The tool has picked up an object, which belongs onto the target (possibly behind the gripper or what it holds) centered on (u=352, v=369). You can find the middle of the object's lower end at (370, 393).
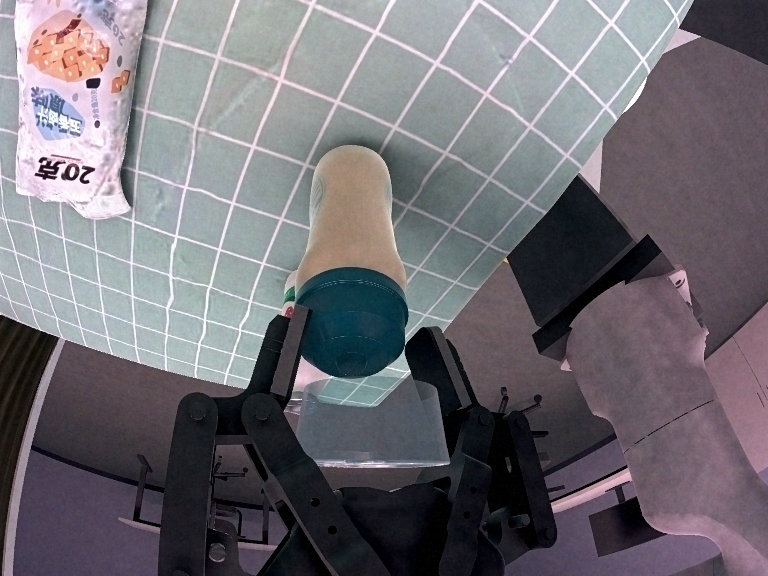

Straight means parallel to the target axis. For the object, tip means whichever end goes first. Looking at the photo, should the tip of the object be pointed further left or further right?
It should be pointed further left.
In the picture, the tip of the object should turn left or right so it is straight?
left
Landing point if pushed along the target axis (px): (369, 368)
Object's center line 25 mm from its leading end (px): (370, 462)
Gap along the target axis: 10.7 mm
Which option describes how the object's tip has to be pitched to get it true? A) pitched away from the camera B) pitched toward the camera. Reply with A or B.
A
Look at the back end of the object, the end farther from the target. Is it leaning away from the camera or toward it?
Away
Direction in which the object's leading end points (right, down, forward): [-0.01, -0.87, 0.49]
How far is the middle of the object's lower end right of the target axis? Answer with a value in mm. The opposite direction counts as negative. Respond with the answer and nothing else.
6.4
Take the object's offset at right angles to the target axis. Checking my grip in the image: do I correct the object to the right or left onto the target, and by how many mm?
Left, 6.4 mm
